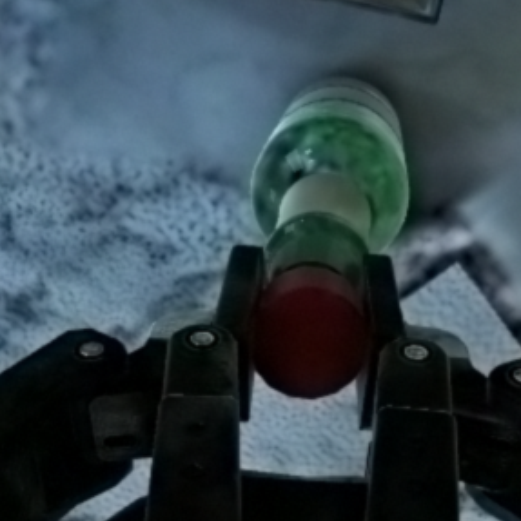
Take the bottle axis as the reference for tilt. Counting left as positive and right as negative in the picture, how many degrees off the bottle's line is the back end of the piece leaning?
-3°

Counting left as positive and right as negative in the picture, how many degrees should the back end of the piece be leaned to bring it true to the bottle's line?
3°

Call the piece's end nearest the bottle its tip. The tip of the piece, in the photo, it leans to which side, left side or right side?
left

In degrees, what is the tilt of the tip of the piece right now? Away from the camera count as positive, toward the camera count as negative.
+4°

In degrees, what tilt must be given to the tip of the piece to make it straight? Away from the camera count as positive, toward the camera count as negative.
-4°

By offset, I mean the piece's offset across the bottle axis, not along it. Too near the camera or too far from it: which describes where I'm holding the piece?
Too far from it.

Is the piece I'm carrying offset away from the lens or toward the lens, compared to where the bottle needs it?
It's offset away from the lens.

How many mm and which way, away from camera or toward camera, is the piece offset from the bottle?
4 mm away from the camera.
